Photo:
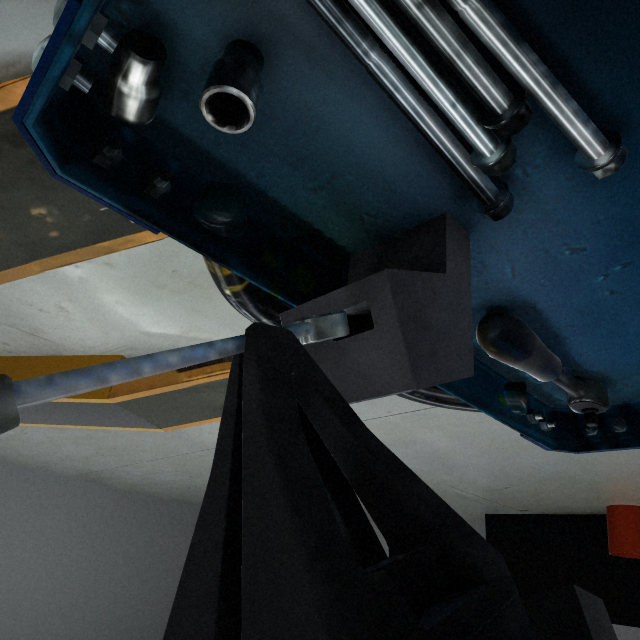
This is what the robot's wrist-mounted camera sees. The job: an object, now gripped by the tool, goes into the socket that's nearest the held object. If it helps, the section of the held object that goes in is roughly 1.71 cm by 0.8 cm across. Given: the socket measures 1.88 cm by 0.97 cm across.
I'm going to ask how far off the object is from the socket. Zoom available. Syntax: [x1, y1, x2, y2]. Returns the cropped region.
[50, 220, 370, 540]
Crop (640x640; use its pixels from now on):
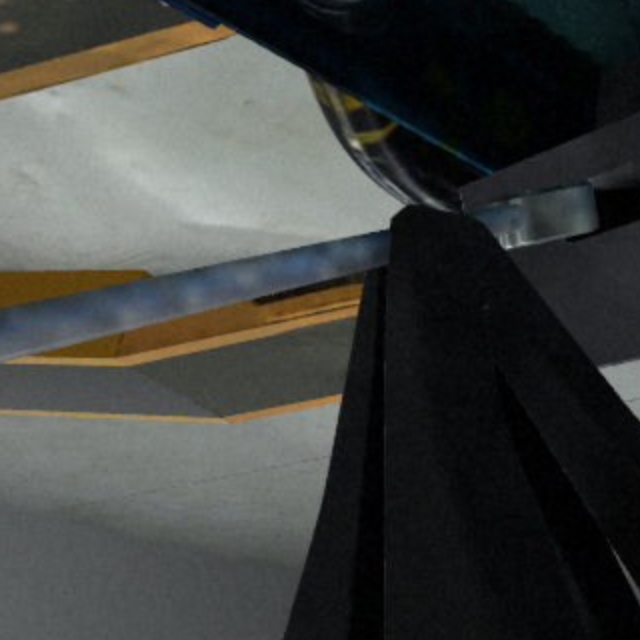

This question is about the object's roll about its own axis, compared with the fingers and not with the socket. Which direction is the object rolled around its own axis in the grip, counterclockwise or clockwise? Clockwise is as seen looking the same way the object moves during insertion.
Clockwise

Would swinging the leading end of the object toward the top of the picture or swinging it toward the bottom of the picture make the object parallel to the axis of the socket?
Down

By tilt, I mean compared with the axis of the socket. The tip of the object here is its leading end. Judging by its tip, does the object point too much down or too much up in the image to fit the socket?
up

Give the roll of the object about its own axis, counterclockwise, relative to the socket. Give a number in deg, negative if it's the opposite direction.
-8

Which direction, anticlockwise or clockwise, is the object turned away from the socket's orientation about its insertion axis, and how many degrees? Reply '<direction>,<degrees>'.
clockwise,8

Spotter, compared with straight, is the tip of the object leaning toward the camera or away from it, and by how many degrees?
Away from the camera, 12°

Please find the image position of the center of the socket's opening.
x=600, y=204

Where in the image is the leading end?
x=568, y=207

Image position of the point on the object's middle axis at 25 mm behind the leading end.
x=486, y=226

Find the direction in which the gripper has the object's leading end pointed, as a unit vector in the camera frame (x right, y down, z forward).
[0.49, -0.10, 0.86]

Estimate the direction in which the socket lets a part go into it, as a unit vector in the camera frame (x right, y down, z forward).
[0.67, -0.03, 0.74]

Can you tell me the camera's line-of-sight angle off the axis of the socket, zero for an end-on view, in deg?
39

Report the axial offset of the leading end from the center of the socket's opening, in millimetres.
8

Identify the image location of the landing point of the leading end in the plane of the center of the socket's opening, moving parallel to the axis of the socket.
x=599, y=206

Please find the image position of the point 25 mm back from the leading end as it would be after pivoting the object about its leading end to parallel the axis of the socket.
x=457, y=213

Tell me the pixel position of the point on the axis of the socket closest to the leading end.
x=568, y=205
